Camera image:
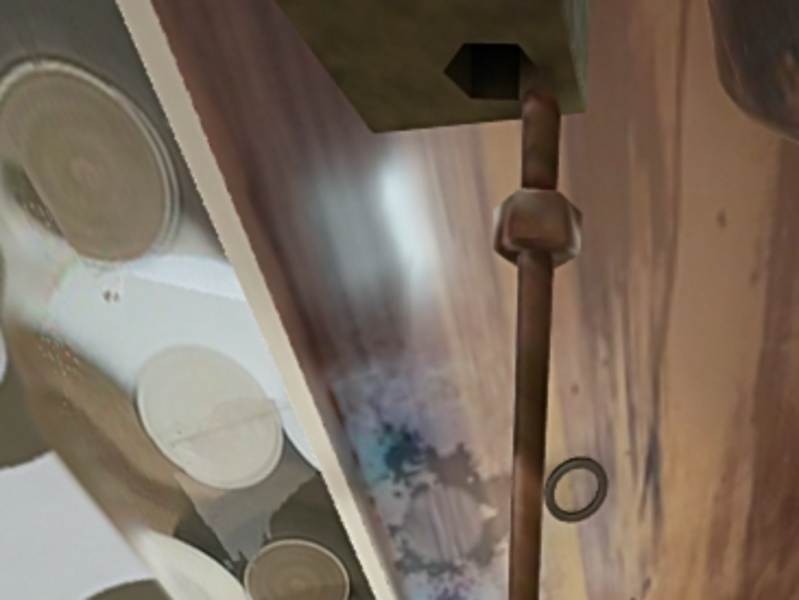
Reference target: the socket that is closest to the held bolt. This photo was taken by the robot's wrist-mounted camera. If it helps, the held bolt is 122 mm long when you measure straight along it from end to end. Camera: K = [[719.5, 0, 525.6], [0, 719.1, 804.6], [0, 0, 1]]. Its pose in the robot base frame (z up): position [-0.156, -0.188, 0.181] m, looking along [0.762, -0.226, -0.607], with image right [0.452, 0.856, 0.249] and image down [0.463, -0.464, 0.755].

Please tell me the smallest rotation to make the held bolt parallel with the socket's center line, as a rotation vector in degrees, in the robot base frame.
[-1, 0, 1]
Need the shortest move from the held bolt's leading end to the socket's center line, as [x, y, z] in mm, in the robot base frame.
[-2.6, -4.9, -1.6]
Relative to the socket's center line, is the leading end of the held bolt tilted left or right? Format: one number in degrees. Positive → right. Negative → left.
1
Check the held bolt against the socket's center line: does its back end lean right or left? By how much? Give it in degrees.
left, 1 degree
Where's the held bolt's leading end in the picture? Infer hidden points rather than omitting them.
[542, 103]
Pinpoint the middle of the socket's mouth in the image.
[493, 73]
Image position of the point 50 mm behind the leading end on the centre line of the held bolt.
[524, 556]
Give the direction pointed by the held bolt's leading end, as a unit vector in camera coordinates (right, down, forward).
[0.04, -0.95, -0.32]
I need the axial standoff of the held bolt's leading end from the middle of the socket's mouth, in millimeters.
2.7 mm
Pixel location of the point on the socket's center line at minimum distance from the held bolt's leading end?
[492, 102]
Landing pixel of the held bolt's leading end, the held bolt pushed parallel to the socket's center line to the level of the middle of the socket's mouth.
[542, 74]
